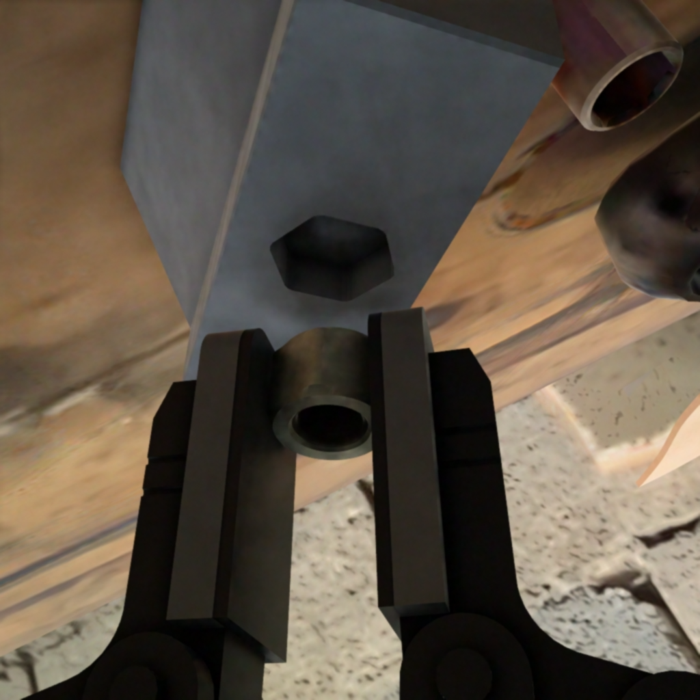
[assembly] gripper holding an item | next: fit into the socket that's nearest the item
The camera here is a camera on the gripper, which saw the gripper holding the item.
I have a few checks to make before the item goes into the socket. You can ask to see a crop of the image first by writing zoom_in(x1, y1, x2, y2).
zoom_in(180, 140, 520, 480)
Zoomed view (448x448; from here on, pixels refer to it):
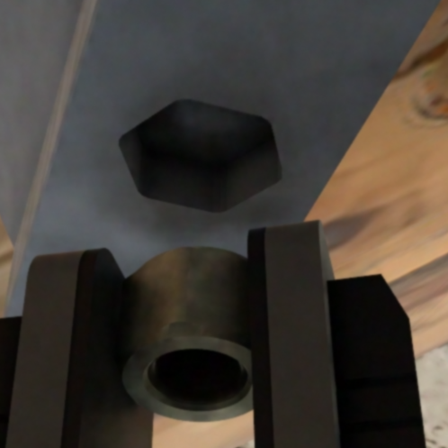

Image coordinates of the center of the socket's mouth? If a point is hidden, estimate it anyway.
[201, 159]

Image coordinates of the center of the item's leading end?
[201, 293]

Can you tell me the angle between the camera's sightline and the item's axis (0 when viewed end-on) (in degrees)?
51

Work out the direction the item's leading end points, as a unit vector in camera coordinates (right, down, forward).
[0.03, -0.76, 0.64]

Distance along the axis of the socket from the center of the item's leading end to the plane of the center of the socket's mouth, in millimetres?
11 mm

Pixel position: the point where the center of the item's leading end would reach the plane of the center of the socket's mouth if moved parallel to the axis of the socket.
[205, 210]

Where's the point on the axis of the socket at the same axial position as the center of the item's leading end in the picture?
[198, 244]

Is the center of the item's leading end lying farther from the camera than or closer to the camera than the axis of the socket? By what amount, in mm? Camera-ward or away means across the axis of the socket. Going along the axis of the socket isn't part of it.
8 mm farther

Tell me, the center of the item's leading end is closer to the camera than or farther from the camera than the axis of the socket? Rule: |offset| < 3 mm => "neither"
farther

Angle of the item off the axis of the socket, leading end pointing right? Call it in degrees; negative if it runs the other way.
1

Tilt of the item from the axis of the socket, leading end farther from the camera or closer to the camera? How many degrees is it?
4° farther

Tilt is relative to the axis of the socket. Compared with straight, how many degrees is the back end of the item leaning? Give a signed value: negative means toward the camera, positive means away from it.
-4°
